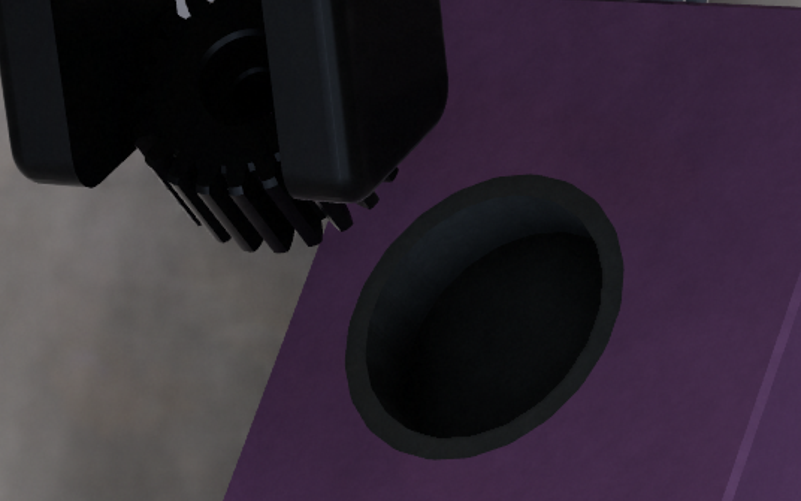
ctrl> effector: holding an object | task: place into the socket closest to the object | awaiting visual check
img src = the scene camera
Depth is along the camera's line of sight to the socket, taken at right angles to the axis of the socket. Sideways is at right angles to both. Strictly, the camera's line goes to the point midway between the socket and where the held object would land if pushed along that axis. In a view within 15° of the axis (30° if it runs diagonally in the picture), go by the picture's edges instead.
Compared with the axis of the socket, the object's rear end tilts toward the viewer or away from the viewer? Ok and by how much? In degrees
Toward, 11°
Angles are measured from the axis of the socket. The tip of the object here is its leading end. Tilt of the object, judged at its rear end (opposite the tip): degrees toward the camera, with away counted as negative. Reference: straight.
11°
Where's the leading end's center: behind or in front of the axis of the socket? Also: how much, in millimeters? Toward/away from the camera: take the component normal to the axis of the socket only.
0 mm
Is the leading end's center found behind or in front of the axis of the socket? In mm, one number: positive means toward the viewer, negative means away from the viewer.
0
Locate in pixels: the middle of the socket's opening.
(482, 315)
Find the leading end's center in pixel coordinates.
(292, 142)
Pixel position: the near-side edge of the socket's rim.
(558, 384)
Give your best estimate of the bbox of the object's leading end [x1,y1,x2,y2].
[172, 30, 412, 255]
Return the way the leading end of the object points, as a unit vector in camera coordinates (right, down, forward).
[0.26, 0.40, 0.88]
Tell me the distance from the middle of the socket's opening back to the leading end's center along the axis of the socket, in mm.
33 mm
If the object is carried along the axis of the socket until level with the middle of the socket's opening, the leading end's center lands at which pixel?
(483, 317)
